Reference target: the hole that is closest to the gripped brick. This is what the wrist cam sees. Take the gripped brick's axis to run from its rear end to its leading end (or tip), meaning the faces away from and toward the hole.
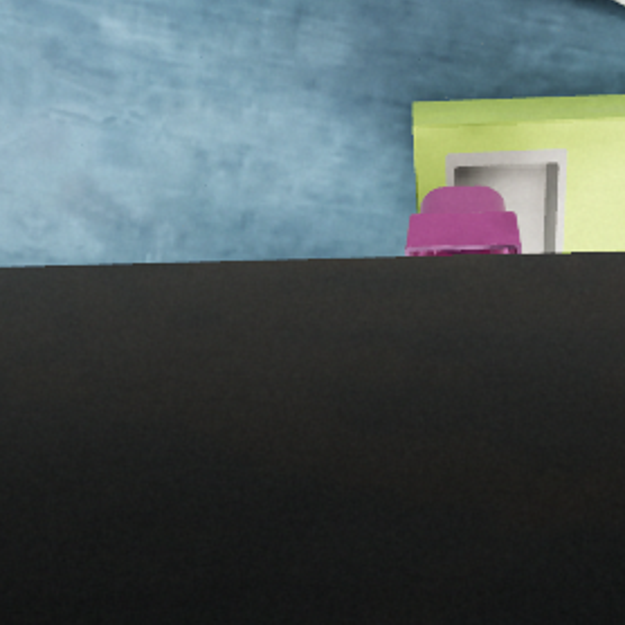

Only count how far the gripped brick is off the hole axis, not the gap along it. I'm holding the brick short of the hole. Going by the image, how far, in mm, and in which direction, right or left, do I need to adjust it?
15 mm, right
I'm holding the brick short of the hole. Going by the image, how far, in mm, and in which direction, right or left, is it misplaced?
15 mm, left
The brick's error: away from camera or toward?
Toward the camera.
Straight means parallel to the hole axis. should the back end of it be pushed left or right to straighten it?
right
